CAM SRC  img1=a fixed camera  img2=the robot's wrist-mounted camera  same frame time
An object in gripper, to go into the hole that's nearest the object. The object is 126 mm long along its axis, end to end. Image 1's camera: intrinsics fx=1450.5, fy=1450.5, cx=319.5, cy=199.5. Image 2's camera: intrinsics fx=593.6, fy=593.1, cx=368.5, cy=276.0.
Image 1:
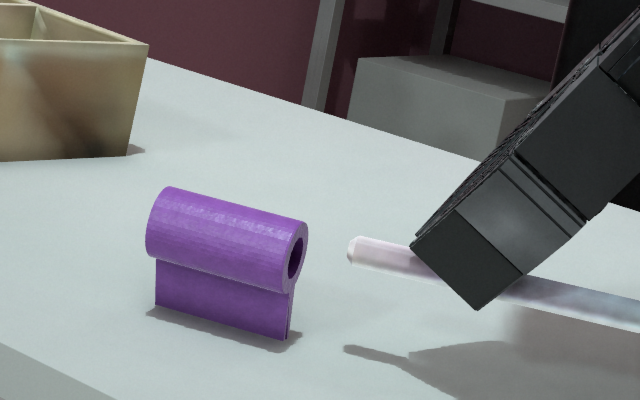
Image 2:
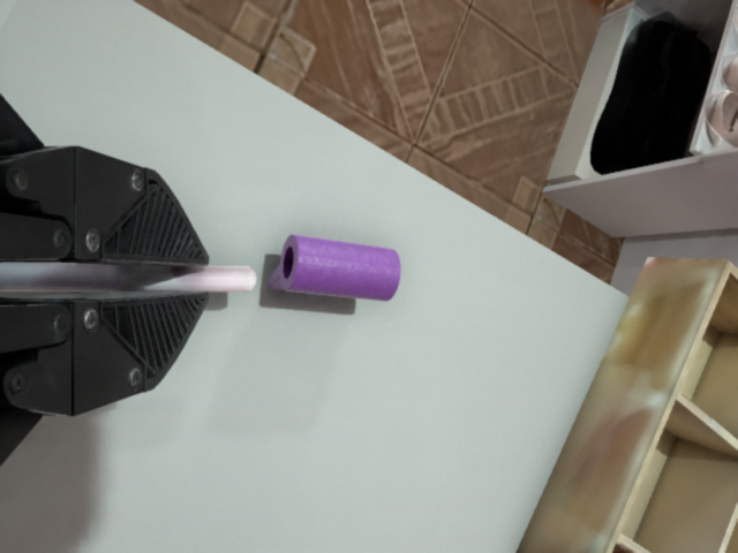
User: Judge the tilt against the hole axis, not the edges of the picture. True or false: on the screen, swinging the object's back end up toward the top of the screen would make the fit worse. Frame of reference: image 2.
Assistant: False

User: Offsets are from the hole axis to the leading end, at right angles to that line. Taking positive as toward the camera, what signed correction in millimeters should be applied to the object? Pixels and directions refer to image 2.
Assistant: -5 mm

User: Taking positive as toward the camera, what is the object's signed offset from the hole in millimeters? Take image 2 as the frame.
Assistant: +5 mm

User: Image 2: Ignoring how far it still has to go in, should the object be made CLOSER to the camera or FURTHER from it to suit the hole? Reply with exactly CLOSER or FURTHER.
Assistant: FURTHER

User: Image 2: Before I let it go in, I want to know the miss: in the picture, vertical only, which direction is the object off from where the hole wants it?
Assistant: Down

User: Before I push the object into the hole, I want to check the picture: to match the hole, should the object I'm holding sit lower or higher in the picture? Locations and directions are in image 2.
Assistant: higher

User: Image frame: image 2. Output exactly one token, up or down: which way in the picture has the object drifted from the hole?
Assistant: down
